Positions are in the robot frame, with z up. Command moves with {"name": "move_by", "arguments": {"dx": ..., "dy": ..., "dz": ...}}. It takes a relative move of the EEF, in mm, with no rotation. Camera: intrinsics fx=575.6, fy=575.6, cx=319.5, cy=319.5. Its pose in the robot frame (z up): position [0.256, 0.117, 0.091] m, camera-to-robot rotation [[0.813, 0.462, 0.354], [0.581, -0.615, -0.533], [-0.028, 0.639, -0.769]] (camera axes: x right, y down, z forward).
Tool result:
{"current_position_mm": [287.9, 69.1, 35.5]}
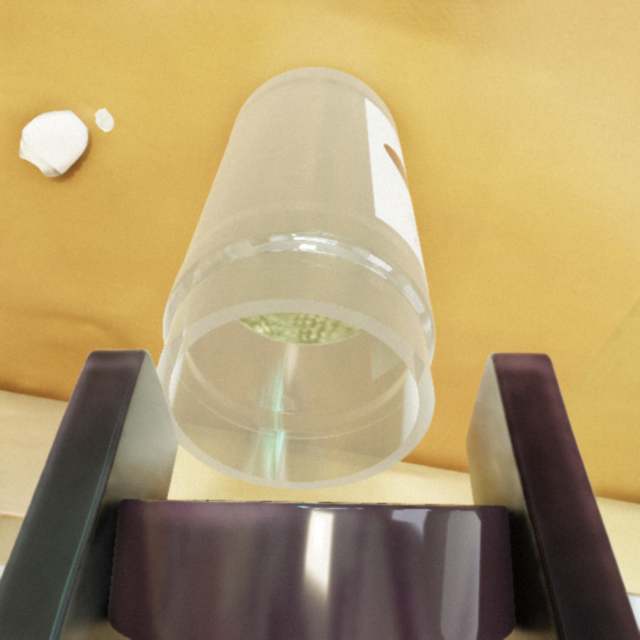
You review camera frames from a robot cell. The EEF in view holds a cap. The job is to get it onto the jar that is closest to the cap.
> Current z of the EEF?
35.5 mm
